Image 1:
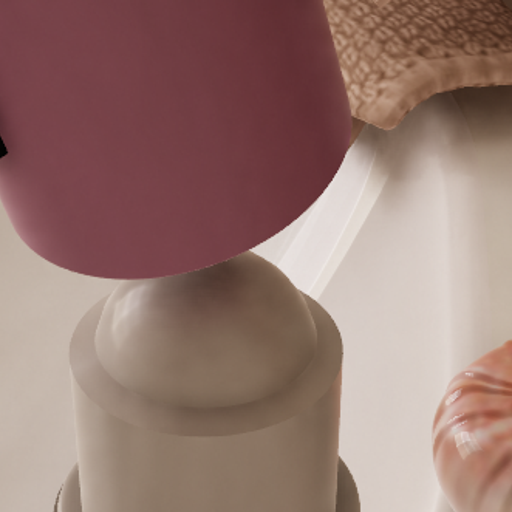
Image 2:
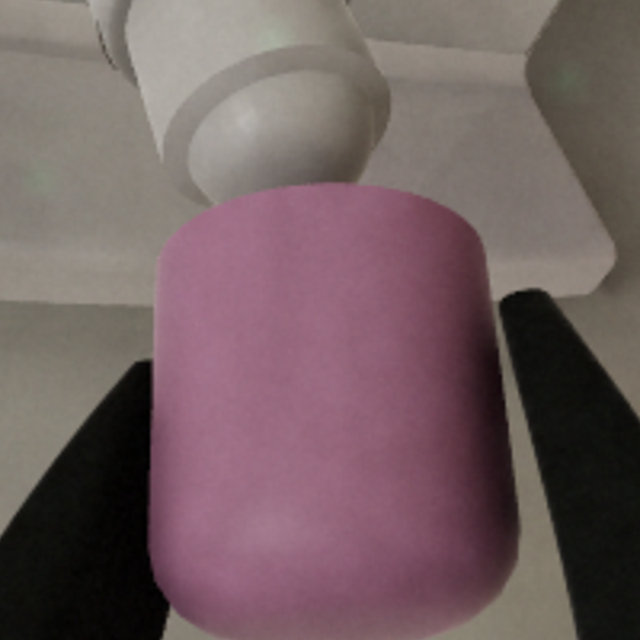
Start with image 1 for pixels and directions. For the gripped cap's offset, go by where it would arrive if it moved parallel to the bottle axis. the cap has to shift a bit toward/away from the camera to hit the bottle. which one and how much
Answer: toward, 2 mm

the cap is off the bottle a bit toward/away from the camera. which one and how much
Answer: away, 2 mm

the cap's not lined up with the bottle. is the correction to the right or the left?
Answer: to the right

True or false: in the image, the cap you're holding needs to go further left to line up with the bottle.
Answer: False

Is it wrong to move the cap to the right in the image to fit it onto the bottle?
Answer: No

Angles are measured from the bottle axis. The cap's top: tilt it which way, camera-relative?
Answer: Away from the camera.

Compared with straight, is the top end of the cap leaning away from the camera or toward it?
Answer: Toward

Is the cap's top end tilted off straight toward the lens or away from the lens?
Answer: Toward the lens, 8.4 degrees.

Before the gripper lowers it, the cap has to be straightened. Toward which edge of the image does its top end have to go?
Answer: Right

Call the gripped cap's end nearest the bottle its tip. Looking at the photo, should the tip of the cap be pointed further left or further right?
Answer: It should be pointed further left.
